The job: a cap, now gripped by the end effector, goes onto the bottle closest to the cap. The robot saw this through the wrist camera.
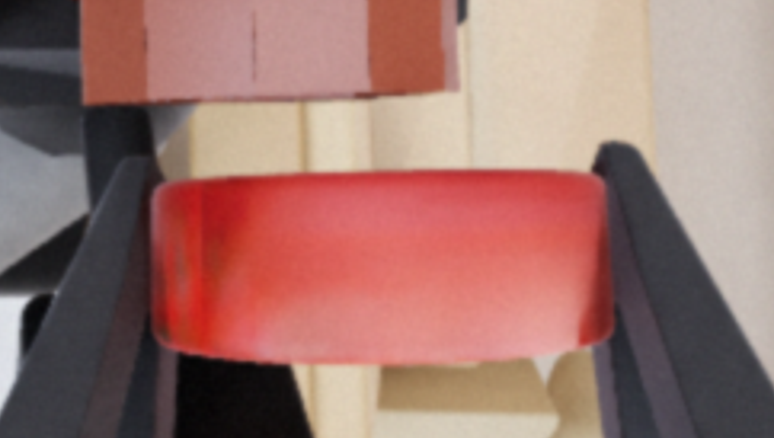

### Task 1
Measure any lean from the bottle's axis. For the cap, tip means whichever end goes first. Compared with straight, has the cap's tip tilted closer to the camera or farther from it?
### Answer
Farther from the camera.
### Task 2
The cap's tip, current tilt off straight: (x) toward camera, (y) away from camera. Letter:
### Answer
y
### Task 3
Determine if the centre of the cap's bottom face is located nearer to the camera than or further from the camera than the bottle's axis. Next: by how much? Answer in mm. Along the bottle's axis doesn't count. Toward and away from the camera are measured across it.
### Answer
Can't tell exactly from this view: somewhere between 14.0 mm nearer and 15.0 mm further. A closer look or another angle would help.
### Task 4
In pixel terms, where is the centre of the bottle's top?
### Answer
[269, 100]
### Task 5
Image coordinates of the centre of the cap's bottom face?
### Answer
[374, 178]
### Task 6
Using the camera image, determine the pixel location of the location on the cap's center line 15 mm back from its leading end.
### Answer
[378, 323]
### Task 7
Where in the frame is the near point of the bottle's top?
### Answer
[257, 97]
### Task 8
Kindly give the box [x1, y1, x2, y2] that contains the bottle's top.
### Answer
[81, 94, 458, 105]
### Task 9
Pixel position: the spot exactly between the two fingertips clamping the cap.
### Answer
[373, 170]
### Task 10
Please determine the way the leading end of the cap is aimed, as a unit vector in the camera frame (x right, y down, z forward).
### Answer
[-0.02, -0.99, 0.15]
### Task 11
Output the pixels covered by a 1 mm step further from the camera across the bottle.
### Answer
0.5
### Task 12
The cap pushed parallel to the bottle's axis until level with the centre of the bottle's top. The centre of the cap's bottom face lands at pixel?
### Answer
[371, 97]
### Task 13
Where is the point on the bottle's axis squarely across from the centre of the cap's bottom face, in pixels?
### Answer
[271, 179]
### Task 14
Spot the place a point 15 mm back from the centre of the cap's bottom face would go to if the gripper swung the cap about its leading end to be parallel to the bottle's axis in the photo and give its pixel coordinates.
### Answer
[378, 321]
